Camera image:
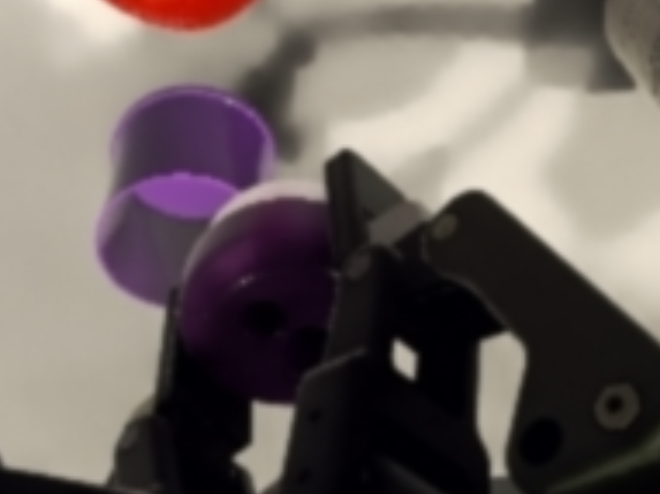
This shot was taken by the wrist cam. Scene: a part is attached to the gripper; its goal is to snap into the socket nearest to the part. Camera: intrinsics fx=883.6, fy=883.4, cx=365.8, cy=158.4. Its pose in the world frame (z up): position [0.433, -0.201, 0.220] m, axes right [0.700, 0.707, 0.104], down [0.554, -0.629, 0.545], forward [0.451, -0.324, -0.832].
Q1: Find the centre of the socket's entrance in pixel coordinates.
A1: [184, 245]

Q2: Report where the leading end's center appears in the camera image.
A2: [293, 255]

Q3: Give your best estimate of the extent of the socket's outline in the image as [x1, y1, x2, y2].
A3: [100, 178, 266, 306]

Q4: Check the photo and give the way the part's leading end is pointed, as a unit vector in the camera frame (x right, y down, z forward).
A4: [-0.05, -0.49, 0.87]

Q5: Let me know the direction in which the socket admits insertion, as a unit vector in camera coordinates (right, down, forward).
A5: [-0.10, -0.55, 0.83]

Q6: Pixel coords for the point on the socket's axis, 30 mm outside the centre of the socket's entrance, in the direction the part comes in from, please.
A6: [175, 330]

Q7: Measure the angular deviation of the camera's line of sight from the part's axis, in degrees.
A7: 35.5

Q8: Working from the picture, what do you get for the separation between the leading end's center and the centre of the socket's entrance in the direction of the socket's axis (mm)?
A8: 21.1

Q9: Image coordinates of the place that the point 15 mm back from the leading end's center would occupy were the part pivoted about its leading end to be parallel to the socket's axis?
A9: [295, 300]

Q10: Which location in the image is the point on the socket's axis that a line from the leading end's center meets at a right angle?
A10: [178, 302]

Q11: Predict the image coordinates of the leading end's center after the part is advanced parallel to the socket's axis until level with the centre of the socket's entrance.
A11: [290, 201]

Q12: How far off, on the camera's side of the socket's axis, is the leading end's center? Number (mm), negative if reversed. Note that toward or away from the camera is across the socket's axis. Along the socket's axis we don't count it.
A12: 14.6

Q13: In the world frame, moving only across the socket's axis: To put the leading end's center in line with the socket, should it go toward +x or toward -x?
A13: -x

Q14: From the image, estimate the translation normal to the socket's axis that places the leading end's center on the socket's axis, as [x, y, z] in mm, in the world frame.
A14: [-10.6, -27.5, 0.0]

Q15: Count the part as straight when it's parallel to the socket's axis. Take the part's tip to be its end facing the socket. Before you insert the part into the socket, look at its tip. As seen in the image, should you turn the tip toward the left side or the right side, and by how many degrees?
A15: The left side, 3.7 degrees

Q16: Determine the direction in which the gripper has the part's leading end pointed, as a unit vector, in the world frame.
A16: [0.09, -0.01, -1.00]

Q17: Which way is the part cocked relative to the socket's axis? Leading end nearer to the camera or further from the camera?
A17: Further

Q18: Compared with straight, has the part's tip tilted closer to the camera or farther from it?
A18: Farther from the camera.

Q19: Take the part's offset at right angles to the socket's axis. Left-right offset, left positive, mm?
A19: -25.7 mm

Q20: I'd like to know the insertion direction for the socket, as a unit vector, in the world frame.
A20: [0.00, 0.00, -1.00]
